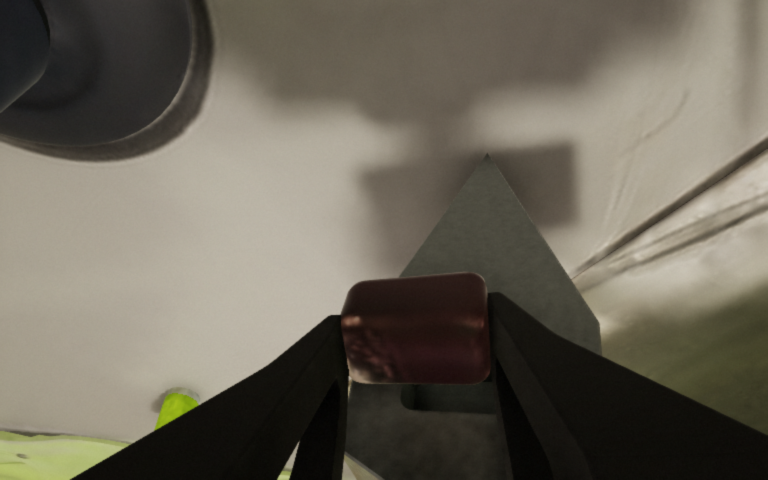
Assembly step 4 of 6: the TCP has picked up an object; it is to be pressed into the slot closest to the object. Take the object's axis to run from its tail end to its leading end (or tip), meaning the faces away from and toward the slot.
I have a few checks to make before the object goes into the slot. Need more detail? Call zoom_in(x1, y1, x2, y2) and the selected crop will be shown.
zoom_in(260, 140, 600, 480)
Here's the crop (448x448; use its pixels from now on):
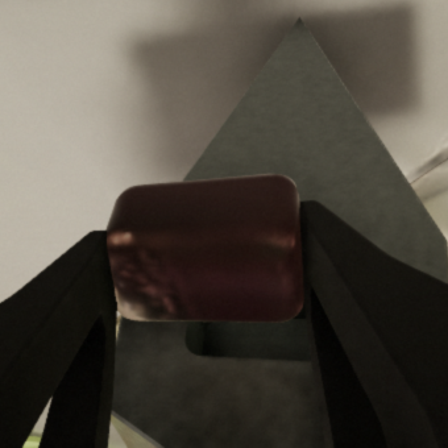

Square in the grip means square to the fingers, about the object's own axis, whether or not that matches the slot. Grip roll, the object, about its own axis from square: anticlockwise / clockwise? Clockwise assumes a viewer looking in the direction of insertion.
clockwise

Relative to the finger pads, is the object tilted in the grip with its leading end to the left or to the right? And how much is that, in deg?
8 deg right

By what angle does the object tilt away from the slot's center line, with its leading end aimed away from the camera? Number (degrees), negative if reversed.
-9

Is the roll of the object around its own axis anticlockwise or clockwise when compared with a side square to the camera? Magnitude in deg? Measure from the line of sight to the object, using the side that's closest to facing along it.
21 deg clockwise

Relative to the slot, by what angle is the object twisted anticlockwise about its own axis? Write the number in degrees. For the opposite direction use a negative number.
0

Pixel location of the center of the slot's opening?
(277, 321)

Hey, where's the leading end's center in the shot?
(212, 295)

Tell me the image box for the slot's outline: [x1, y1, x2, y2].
[181, 283, 373, 364]

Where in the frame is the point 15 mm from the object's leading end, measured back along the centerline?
(194, 234)

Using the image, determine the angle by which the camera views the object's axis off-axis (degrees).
43

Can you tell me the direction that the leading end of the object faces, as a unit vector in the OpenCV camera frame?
[0.23, 0.78, 0.58]

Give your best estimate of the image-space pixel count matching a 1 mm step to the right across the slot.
5.4

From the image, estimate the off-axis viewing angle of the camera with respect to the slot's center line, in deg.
31

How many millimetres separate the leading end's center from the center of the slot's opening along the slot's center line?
13.5 mm

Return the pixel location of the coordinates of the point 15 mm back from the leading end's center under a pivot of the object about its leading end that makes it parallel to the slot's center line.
(194, 245)

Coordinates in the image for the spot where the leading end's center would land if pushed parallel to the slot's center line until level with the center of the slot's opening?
(226, 334)

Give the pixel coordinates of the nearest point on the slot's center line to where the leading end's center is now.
(266, 280)
